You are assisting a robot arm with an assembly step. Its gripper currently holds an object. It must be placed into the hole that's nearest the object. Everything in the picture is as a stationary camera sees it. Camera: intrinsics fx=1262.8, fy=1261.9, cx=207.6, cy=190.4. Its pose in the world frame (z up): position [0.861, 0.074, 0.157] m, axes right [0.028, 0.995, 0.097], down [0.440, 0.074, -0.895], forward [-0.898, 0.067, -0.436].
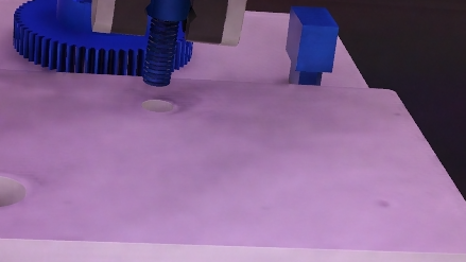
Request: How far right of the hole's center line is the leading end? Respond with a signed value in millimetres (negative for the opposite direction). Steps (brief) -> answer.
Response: Leading end at (156, 81), hole at (157, 105)
Gap along the axis ≈ 6.1 mm
Pushed straight in, it lands at (154, 100)
Its miss has a component of 3.8 px left
Scale that way ≈ 3.48 px/mm
Offset = 3.8 / 3.48 = 1.1 mm
Answer: -1.1
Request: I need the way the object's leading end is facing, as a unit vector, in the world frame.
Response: [-0.01, -0.06, -1.00]
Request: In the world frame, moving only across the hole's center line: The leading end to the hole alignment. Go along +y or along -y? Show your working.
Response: Move right ≈ 1.1 mm, along [0.02, 1.00, 0.00]
Move farther from the camera ≈ -3.4 mm, along [-1.00, 0.02, 0.00]
y: 1.1 × 1.0 + -3.4 × 0.02 = 1.0 mm
Answer: +y
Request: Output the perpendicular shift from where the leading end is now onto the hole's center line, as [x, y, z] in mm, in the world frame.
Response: [3.4, 1.0, 0.0]
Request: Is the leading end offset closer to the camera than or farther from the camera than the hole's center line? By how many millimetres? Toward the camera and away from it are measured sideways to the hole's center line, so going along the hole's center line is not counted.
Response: 3.4 mm farther
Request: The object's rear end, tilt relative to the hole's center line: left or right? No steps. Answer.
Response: Right
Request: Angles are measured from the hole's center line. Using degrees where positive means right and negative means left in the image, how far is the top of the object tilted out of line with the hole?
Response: 3°
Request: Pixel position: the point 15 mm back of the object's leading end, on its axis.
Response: (163, 32)
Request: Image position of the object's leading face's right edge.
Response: (170, 83)
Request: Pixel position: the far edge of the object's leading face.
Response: (156, 75)
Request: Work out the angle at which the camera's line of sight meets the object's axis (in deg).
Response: 68
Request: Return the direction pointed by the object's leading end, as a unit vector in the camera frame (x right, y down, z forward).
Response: [-0.15, 0.88, 0.44]
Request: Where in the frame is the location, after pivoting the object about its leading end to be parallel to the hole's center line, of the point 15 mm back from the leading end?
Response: (160, 31)
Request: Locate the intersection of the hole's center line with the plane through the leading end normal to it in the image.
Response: (159, 85)
